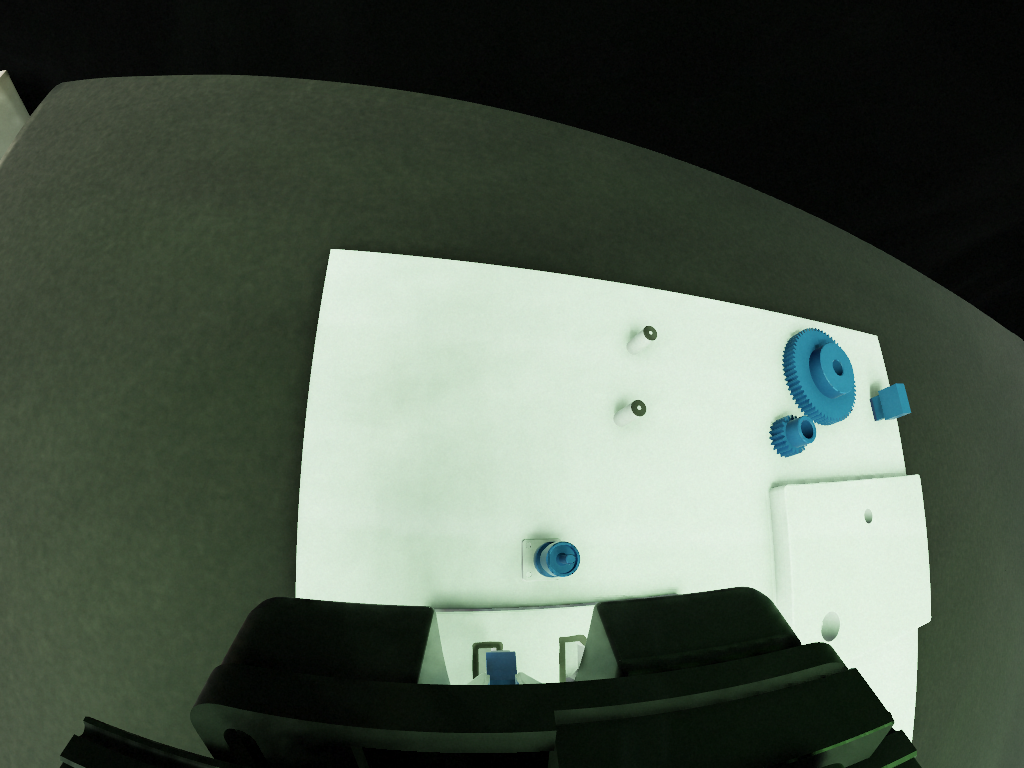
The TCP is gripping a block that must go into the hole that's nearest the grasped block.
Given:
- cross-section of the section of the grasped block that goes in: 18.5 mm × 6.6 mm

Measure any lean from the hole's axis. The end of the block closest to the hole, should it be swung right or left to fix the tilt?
It should be swung left.
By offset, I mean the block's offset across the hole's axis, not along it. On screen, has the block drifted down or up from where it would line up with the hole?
Up
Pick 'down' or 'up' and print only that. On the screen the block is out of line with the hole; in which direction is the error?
up
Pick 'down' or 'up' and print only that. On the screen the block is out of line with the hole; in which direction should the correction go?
down
